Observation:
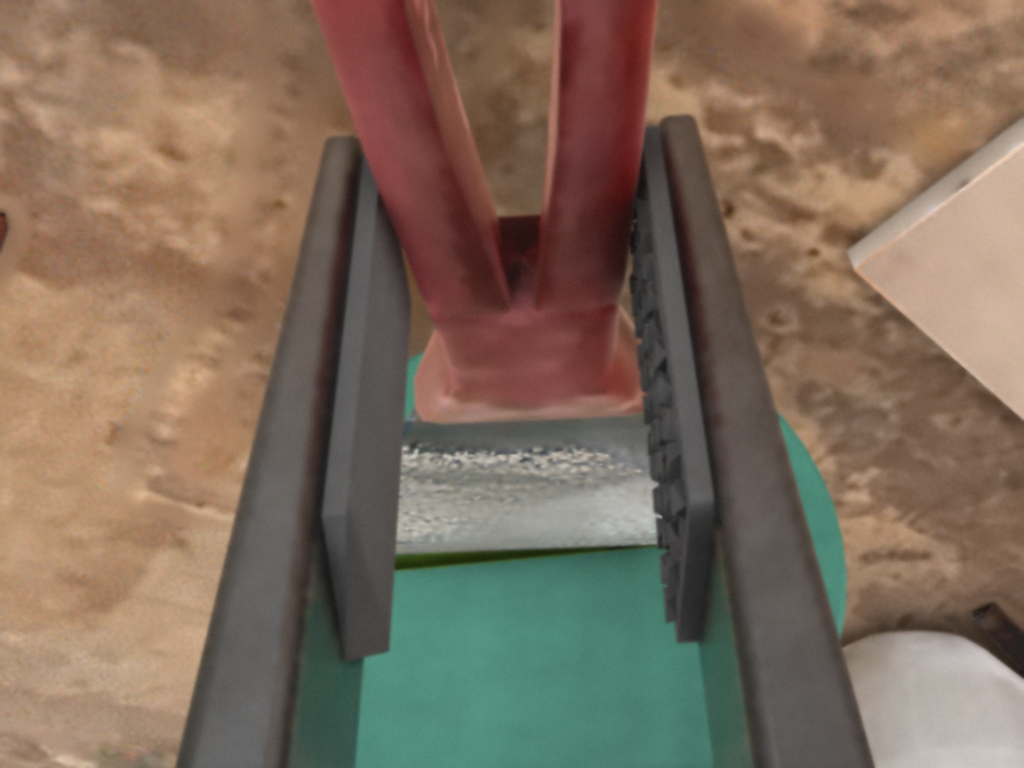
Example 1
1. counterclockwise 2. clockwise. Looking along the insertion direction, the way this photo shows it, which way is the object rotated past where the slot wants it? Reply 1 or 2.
2

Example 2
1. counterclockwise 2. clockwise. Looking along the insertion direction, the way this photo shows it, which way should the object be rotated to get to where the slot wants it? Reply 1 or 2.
1

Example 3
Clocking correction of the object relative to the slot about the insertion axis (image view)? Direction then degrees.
CCW 4 deg

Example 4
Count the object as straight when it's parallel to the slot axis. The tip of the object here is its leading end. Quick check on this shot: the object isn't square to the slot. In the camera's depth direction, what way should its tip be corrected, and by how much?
Toward the camera, 9°

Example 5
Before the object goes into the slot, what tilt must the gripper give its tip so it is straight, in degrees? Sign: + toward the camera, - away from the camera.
+9°

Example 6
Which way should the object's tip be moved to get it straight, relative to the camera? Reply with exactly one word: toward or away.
toward
